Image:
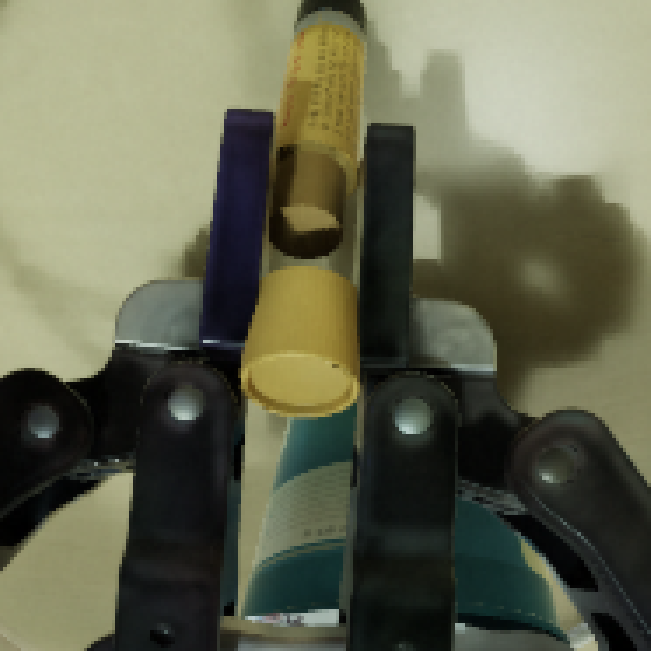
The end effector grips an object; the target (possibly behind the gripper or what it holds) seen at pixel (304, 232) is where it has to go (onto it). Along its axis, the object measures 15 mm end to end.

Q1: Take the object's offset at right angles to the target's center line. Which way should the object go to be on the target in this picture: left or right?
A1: left
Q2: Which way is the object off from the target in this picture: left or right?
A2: right
